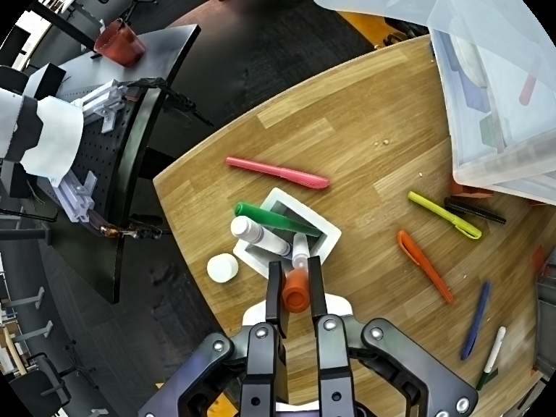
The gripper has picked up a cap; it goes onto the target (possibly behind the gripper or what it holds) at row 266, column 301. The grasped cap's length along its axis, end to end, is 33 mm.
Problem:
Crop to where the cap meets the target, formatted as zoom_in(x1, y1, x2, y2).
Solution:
zoom_in(260, 240, 360, 340)
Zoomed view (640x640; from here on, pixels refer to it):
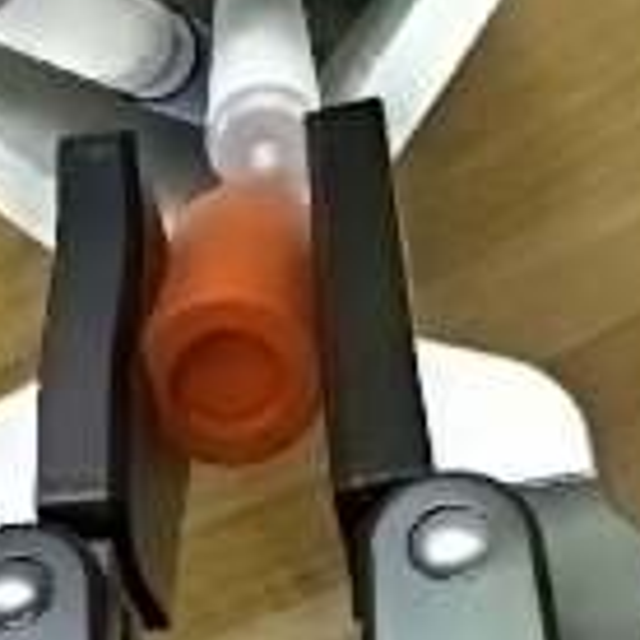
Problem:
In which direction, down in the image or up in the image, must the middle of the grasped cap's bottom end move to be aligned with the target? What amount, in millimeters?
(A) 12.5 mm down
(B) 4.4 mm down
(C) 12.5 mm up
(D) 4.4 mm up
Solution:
D
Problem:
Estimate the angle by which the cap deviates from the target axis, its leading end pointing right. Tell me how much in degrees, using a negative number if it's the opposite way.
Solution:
-2
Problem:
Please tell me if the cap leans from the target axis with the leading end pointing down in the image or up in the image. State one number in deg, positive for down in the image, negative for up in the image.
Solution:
-1
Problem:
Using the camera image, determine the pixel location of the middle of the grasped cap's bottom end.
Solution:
(248, 258)
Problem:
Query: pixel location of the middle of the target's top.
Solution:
(266, 169)
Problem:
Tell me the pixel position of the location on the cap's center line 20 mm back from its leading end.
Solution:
(237, 326)
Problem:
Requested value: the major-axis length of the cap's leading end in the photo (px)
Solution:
163
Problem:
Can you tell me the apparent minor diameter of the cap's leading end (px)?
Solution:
152
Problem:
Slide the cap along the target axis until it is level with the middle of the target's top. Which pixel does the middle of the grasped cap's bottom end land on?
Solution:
(262, 207)
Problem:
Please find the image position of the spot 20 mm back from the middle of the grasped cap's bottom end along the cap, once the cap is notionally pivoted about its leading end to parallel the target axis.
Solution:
(229, 322)
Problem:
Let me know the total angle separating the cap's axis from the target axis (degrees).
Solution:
2
